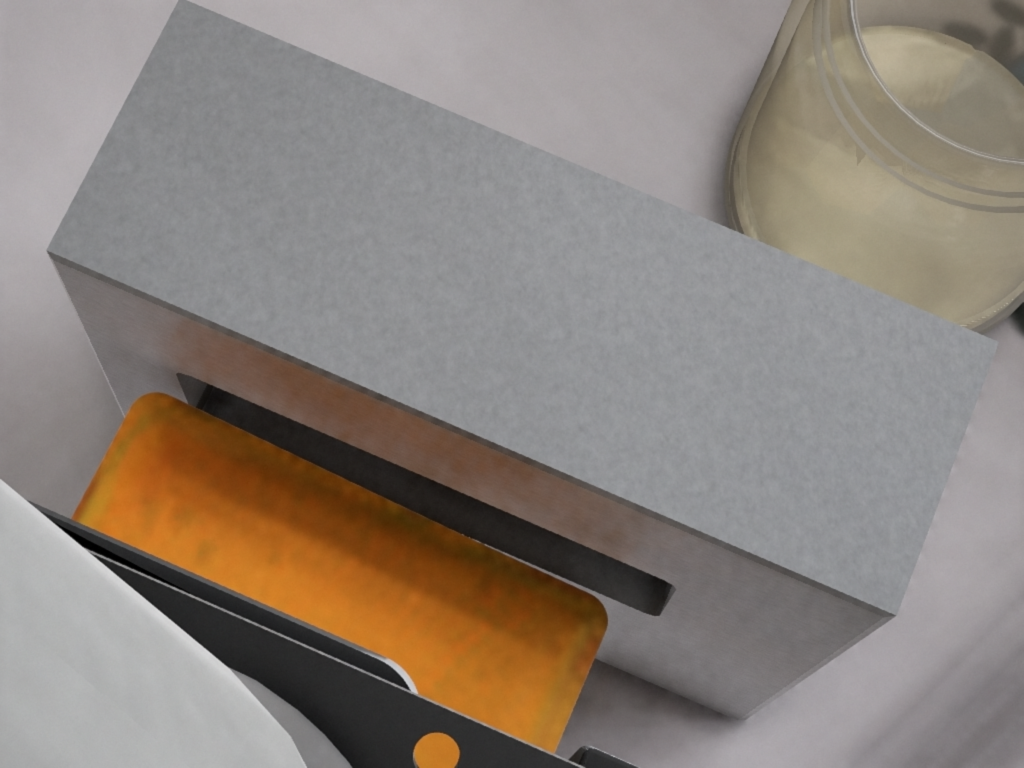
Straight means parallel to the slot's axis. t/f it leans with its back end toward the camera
true
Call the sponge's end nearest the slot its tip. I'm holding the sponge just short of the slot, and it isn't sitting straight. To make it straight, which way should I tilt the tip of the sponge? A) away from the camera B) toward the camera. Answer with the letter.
B
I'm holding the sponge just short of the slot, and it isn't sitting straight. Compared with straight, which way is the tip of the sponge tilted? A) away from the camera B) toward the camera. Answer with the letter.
A
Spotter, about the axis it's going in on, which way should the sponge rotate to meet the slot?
Counterclockwise
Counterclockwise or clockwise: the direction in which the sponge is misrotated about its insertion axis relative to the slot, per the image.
clockwise
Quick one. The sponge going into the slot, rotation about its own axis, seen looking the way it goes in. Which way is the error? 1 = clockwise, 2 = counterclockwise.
1
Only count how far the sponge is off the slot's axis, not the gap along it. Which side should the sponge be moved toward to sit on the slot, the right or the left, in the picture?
right
